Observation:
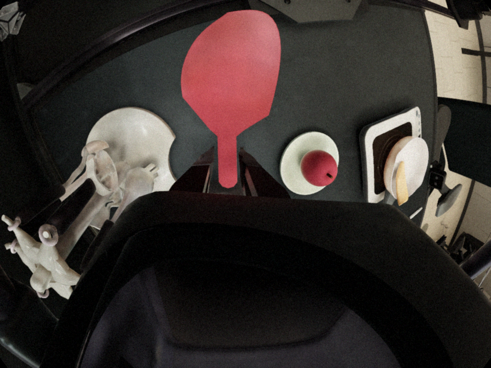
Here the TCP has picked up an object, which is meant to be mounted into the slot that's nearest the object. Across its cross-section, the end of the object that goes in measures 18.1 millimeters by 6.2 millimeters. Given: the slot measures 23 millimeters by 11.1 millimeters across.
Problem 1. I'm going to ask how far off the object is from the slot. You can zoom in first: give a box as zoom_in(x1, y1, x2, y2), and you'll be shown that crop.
zoom_in(190, 110, 290, 210)
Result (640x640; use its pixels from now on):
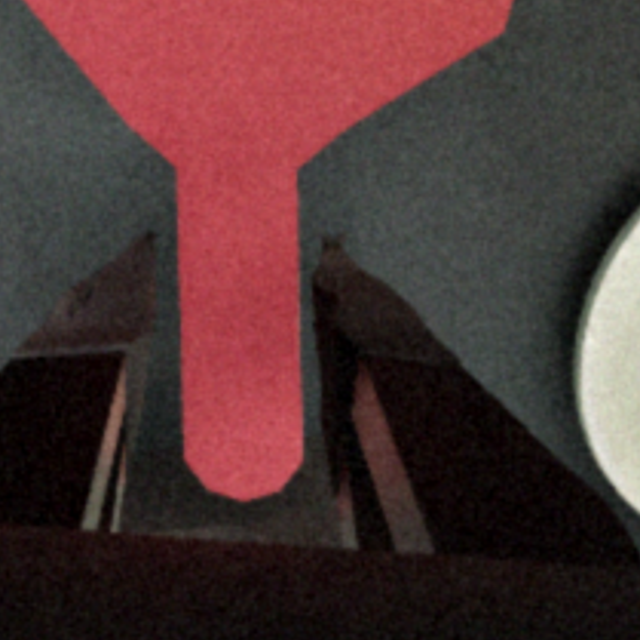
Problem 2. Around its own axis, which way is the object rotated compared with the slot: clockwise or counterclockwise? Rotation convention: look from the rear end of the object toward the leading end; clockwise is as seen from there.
clockwise
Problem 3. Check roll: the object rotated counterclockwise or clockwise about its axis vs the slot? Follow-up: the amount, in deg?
clockwise, 9.1 degrees
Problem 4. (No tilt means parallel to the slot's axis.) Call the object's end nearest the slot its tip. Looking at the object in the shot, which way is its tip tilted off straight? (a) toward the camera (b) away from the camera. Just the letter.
b
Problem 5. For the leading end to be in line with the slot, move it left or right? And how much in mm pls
left, 7.5 mm
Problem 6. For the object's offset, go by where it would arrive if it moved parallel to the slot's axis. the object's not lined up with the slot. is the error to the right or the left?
to the right
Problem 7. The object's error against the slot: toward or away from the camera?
Away
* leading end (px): (240, 484)
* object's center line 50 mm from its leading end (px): (254, 261)
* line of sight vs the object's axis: 34.3 degrees
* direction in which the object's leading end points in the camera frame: [-0.10, 0.57, 0.82]
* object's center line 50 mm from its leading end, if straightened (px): (248, 241)
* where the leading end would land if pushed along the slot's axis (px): (239, 526)
